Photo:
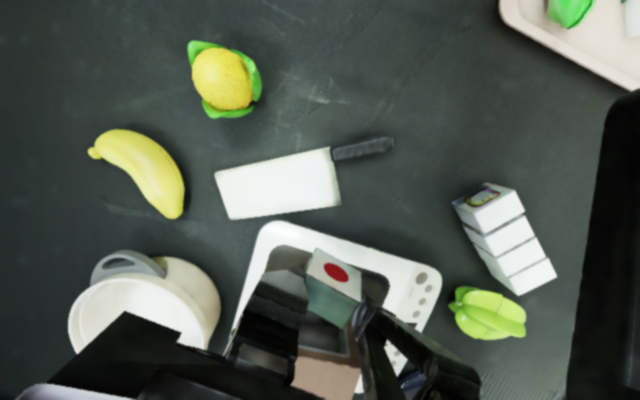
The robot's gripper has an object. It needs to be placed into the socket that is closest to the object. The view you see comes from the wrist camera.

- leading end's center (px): [321, 297]
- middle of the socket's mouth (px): [319, 327]
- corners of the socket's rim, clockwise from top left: [296, 305], [342, 314], [346, 354], [290, 343]
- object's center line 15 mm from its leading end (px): [331, 280]
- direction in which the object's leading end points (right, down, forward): [-0.44, 0.86, 0.26]
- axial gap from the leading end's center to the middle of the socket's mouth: 30.6 mm
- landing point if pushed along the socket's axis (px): [311, 334]

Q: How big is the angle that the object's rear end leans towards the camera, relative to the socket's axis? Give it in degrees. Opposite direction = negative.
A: 0.7

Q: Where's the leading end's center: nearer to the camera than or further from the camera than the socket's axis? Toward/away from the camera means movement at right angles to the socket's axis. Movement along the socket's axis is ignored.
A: nearer

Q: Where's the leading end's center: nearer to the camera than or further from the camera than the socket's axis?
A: nearer

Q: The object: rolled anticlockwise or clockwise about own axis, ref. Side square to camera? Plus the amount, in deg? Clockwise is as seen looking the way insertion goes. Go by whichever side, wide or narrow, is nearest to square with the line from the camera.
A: 9.6° anticlockwise

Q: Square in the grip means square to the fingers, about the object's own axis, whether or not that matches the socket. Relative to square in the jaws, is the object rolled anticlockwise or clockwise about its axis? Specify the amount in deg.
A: 8.9° clockwise

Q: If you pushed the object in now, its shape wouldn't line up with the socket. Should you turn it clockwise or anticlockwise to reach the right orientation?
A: Turn it anticlockwise.

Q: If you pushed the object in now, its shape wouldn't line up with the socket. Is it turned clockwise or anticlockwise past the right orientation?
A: It's turned clockwise past it.
